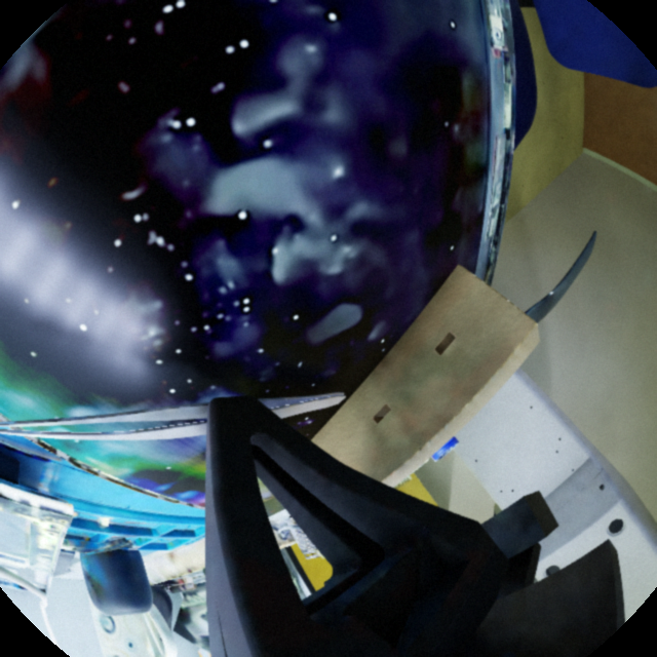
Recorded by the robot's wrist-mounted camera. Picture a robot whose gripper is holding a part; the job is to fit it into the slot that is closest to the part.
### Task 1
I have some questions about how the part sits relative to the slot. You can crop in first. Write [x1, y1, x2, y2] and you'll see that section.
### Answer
[260, 320, 400, 460]
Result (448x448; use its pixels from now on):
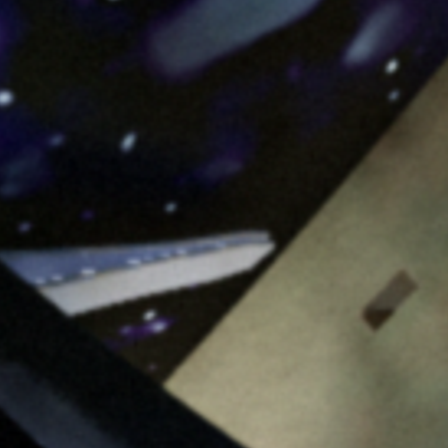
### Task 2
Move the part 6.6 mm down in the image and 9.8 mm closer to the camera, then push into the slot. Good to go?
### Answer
Not yet. Tilt the part's tail end 9 degrees up in the image, pivoting on its leading end. Twist it 8 degrees counterclockwise, as seen from its tail end. Then make that move, and push it straight in.
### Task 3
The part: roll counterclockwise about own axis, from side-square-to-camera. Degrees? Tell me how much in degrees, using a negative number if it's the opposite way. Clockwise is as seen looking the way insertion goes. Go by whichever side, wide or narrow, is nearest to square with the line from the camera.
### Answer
25
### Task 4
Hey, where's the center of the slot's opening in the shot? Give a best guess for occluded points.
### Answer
(388, 300)
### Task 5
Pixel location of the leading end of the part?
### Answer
(258, 250)
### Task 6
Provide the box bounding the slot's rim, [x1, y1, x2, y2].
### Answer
[359, 267, 418, 333]
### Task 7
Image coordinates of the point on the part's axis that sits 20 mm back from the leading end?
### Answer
(148, 270)
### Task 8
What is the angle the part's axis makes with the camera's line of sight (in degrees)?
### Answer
40
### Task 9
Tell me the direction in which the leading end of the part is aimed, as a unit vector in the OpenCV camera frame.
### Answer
[0.67, 0.06, 0.74]
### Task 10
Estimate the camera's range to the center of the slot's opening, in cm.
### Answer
12.9 cm
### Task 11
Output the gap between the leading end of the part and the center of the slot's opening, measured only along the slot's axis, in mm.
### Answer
16.4
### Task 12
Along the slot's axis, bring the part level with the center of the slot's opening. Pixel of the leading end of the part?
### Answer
(331, 253)
